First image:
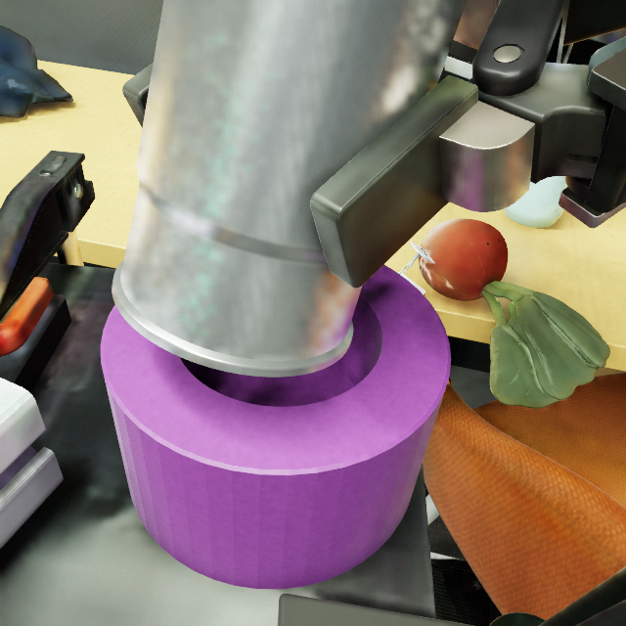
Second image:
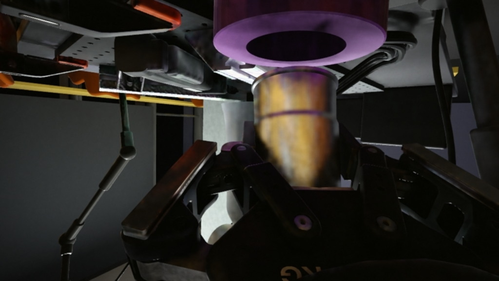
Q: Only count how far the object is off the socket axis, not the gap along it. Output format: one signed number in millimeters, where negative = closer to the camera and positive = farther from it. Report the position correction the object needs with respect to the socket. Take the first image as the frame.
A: 14.3
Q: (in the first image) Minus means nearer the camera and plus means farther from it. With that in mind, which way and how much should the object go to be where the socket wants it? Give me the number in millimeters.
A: +14.3 mm
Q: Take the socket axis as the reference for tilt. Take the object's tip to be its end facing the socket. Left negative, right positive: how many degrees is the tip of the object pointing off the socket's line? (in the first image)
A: -13°
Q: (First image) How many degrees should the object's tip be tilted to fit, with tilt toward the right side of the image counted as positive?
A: 13°
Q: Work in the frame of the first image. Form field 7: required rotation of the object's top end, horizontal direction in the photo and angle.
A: Left, 13°
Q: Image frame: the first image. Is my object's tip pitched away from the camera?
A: No.
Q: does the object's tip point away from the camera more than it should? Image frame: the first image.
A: no
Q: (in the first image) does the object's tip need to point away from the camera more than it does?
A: yes
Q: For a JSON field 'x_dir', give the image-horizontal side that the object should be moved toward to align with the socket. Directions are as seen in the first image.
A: right
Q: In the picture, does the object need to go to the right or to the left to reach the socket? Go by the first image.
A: It needs to go to the right.
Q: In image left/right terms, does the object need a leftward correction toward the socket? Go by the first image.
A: No
